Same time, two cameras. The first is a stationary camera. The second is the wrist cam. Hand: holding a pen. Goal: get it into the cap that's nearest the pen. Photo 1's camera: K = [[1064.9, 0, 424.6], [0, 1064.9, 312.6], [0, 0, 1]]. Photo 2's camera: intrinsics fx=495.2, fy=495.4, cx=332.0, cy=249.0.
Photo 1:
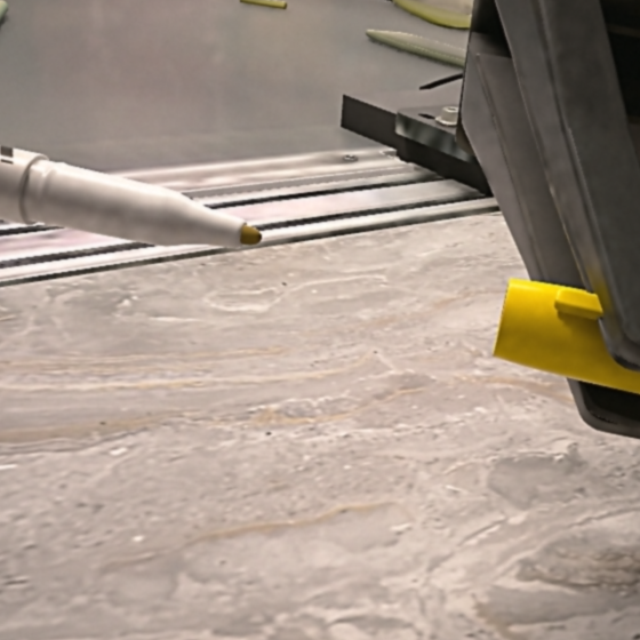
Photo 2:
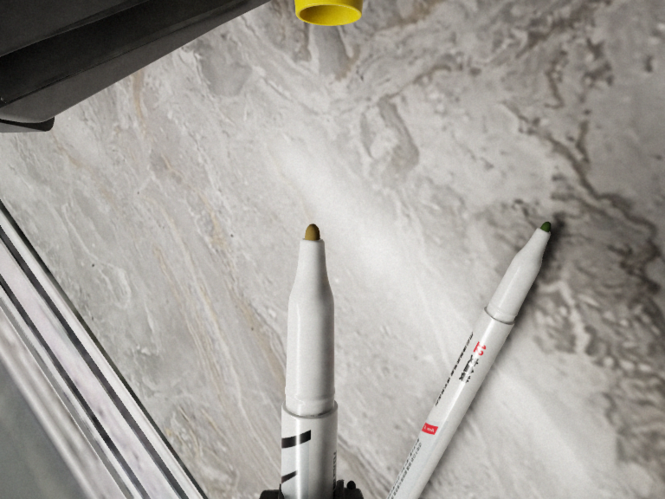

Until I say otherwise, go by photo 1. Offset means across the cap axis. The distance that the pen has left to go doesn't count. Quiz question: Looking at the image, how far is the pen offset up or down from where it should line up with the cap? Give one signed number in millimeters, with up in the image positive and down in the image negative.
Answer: +4 mm
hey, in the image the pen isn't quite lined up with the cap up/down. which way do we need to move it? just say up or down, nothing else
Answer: down
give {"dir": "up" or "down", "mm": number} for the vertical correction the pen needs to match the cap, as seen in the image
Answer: {"dir": "down", "mm": 4}
